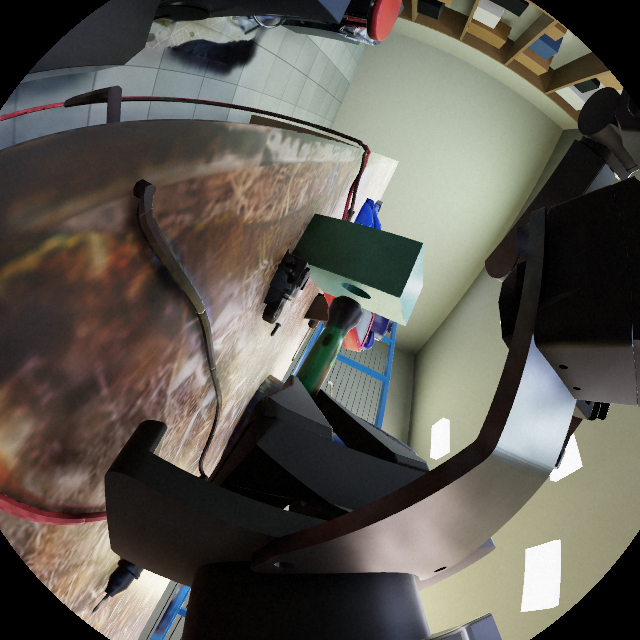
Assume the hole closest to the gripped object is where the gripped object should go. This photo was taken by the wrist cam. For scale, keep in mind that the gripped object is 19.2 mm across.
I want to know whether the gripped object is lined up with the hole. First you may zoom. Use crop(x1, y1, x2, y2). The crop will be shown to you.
crop(270, 240, 440, 410)
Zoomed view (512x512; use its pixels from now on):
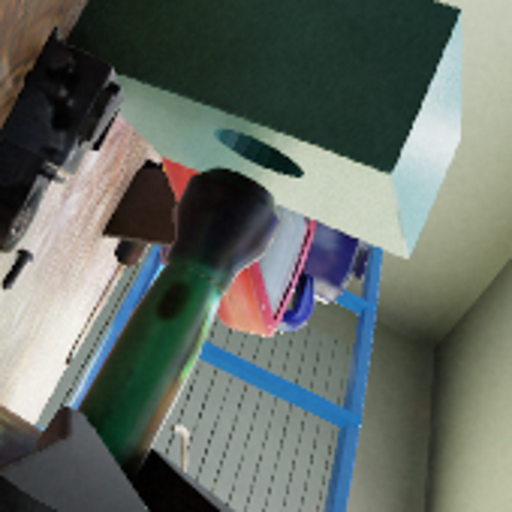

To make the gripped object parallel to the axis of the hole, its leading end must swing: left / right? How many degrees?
left, 1°

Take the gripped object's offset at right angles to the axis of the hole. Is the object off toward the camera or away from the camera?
toward the camera

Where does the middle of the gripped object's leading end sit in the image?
[243, 185]

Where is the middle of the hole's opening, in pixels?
[258, 153]

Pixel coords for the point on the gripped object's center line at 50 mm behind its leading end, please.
[116, 423]

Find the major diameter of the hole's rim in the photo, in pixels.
101 px

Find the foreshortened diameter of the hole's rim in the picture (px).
23 px

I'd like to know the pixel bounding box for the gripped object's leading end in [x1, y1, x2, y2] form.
[206, 163, 280, 207]

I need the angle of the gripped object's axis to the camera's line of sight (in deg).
74°

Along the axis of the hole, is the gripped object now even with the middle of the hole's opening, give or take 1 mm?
no

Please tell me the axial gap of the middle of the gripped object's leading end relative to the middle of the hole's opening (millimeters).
10.1 mm

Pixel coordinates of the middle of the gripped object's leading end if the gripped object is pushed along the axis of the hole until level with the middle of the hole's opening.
[266, 139]
